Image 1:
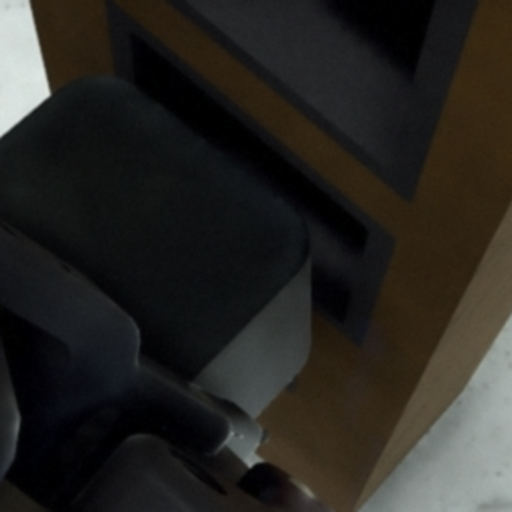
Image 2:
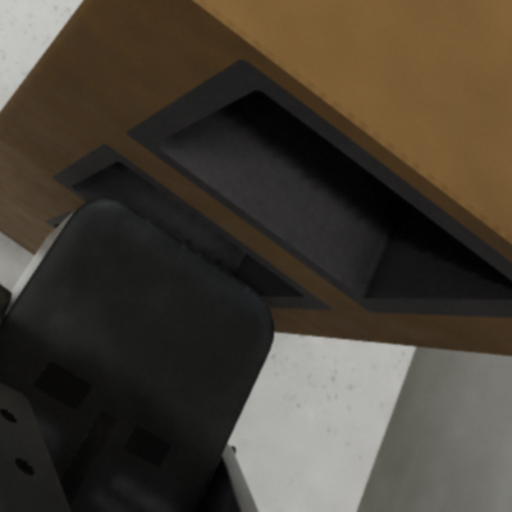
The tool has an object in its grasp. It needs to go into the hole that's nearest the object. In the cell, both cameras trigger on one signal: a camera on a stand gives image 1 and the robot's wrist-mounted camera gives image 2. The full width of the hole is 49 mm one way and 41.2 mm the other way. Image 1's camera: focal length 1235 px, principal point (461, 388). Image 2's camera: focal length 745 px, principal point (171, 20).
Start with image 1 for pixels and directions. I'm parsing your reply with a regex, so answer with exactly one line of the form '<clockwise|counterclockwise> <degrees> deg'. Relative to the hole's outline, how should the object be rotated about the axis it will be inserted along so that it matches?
clockwise 5 deg
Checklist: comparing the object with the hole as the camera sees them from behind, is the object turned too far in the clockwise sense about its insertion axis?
No
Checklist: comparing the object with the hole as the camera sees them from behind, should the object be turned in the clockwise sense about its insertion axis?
Yes
